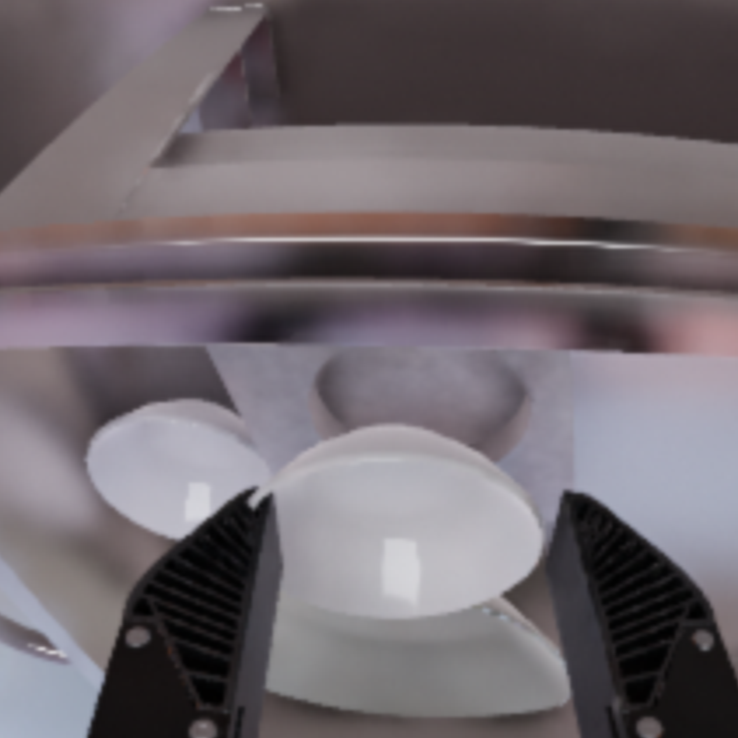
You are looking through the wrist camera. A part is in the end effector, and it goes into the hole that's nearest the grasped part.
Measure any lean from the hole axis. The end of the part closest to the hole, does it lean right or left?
It leans left.

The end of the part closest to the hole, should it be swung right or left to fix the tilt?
It should be swung right.

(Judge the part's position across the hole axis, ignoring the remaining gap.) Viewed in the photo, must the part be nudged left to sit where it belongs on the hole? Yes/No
No

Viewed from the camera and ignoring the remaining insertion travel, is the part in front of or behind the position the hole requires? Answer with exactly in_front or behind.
behind

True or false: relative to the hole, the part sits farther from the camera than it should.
True

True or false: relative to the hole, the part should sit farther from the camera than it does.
False
